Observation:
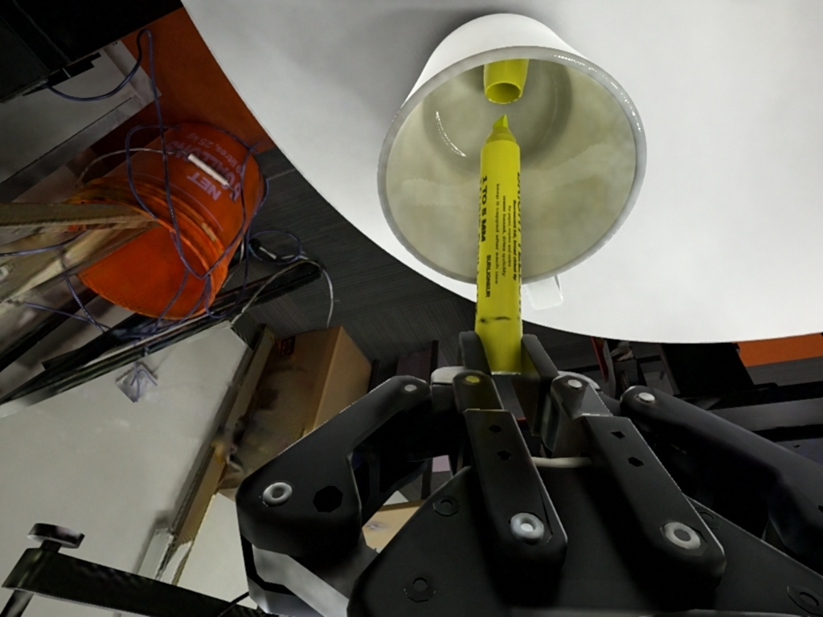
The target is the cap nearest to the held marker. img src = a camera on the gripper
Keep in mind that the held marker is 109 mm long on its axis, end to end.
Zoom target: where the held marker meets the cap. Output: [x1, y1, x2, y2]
[430, 20, 590, 180]
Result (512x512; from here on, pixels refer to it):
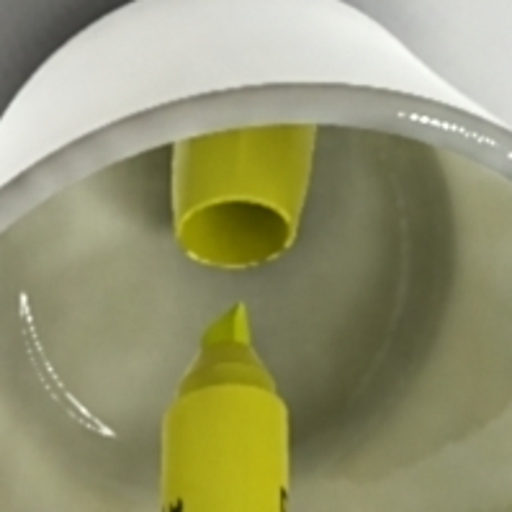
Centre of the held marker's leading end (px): (229, 308)
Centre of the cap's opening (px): (234, 234)
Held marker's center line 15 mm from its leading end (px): (228, 410)
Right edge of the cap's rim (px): (290, 234)
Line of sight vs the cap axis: 58°
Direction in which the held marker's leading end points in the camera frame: [0.05, -0.98, 0.18]
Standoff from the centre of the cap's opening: 12 mm
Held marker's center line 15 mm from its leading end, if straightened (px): (218, 415)
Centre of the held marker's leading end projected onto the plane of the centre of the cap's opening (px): (237, 225)

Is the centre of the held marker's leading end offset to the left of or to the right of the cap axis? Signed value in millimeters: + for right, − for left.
0

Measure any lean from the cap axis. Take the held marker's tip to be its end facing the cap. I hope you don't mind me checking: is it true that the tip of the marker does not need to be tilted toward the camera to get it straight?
No

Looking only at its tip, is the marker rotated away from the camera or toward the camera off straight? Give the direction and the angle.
Away from the camera, 5°

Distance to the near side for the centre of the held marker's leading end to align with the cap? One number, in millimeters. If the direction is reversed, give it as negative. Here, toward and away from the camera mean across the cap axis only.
-2

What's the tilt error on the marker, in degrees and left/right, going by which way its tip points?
4° left

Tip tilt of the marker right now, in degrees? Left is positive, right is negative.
+4°
